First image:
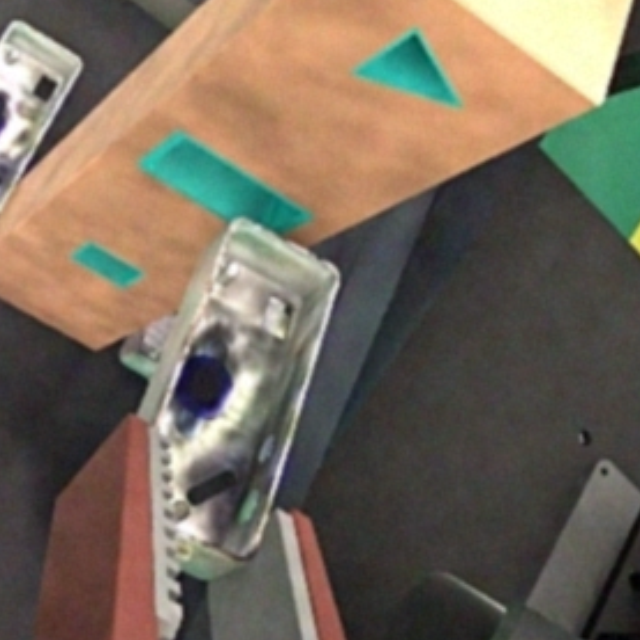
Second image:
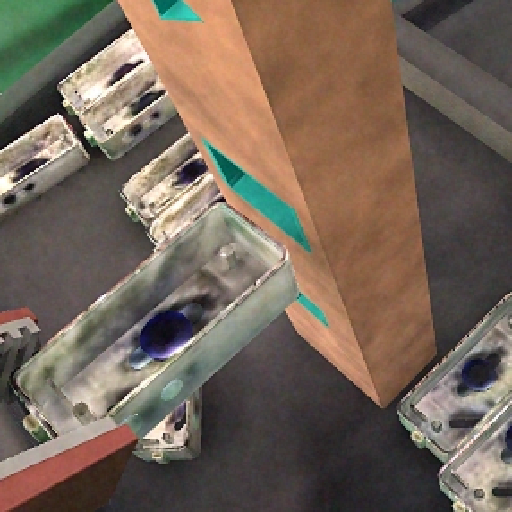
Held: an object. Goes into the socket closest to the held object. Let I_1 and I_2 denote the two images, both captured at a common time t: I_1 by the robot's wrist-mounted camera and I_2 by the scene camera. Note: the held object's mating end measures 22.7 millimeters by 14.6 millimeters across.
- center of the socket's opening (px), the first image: (223, 190)
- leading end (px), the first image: (275, 251)
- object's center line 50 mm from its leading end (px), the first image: (185, 505)
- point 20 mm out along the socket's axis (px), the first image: (181, 281)
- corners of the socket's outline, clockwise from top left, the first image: (146, 167), (184, 138), (303, 213), (259, 237)
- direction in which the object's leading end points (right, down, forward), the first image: [0.26, -0.76, 0.60]
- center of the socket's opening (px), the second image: (256, 195)
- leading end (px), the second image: (265, 241)
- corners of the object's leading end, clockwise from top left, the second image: (227, 196), (293, 245), (304, 286), (241, 237)
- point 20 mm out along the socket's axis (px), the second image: (192, 258)
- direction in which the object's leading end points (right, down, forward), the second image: [0.74, -0.63, 0.24]
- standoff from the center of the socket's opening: 8 mm
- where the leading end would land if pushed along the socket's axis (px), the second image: (291, 216)
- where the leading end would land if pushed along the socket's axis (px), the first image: (289, 217)
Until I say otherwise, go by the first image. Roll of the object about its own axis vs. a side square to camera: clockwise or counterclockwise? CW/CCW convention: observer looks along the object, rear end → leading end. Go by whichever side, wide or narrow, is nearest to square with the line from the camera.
clockwise
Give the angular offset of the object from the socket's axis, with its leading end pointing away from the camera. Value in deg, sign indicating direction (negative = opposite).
7.3
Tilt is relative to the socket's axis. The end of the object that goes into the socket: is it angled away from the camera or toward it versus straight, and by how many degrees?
Away from the camera, 7.3°
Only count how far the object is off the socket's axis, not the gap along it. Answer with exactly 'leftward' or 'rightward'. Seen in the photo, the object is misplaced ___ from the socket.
rightward
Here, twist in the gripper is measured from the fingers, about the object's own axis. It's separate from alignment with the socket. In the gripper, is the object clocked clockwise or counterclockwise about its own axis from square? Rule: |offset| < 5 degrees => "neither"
counterclockwise
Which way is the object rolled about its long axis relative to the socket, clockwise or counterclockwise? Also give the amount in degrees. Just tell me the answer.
counterclockwise, 5.3 degrees
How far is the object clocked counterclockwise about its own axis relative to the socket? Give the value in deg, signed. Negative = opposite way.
5.3
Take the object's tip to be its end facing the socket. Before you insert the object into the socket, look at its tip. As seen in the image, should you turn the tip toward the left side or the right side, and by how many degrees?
The right side, 2.9 degrees
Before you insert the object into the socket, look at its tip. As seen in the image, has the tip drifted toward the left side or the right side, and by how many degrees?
The left side, 2.9 degrees
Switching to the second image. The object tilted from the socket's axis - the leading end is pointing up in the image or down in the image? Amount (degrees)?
down, 3.4 degrees
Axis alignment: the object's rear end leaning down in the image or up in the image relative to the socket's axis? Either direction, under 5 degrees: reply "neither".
neither
